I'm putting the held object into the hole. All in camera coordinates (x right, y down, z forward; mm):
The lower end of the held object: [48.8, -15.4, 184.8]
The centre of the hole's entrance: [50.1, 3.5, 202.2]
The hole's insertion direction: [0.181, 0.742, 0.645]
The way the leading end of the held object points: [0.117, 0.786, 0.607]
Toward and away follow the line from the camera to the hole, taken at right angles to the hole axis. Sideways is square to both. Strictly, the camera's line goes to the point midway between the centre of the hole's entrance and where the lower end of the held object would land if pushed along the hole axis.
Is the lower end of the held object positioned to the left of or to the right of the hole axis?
right
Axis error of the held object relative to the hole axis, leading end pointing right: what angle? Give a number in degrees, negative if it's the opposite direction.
-3.0
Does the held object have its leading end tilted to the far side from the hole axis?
no
